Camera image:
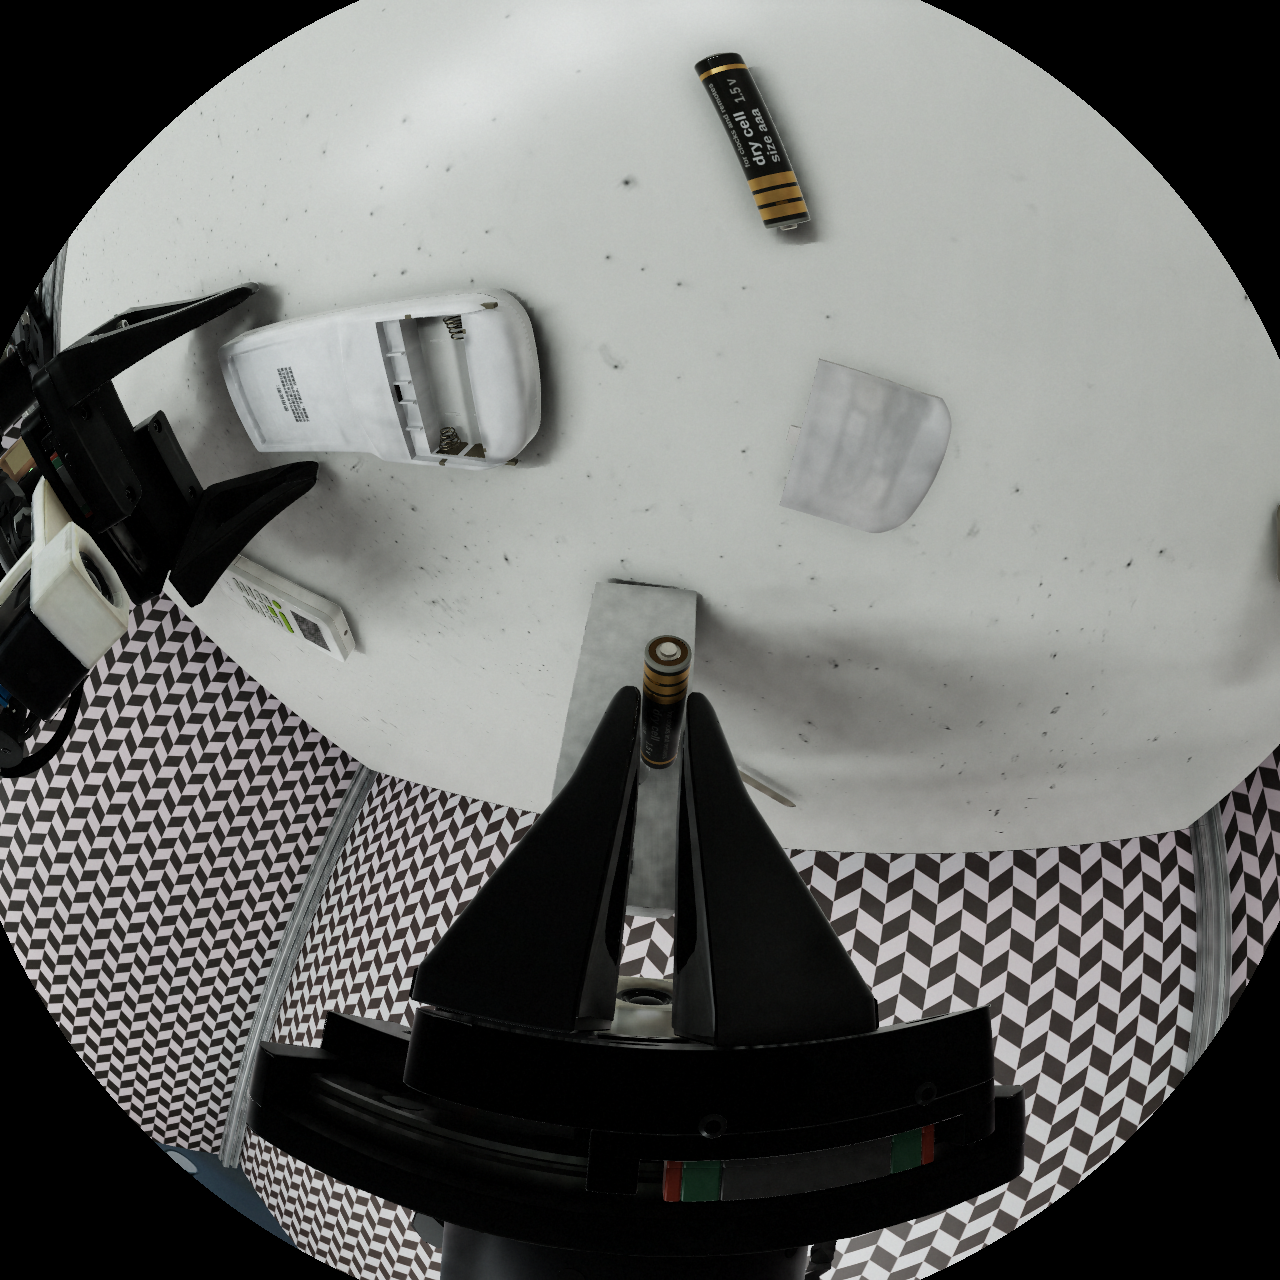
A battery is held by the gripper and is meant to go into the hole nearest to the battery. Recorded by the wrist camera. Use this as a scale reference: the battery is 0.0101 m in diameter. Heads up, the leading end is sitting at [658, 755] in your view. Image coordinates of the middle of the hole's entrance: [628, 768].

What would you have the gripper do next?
Tilt the battery's rear end 8 degrees to the near side, pivoting on its leading end. Shift the battery 8 mm left and 2 mm to the near side. Then slide it straight in.

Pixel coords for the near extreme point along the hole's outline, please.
[626, 788]

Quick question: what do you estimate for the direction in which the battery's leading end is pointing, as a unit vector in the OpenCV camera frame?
[-0.02, 0.70, 0.71]

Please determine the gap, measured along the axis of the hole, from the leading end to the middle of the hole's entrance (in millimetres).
5

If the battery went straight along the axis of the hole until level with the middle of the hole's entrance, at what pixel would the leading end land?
[657, 763]

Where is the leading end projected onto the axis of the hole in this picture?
[628, 760]
